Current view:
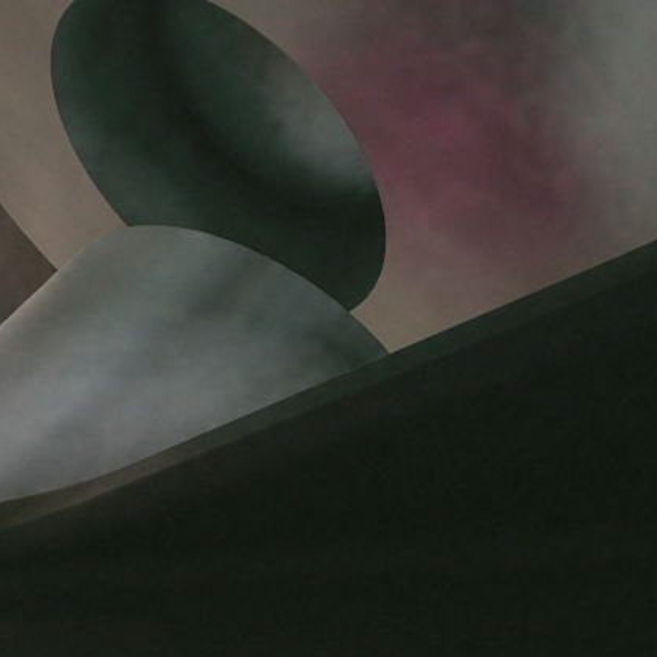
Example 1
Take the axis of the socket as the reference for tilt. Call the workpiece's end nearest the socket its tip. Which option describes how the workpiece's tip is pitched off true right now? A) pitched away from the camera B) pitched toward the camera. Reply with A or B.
A

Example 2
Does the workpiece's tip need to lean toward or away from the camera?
It needs to lean toward the camera.

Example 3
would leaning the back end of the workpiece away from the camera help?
yes

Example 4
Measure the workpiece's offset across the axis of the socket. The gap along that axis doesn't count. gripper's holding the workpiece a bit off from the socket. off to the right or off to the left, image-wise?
to the right
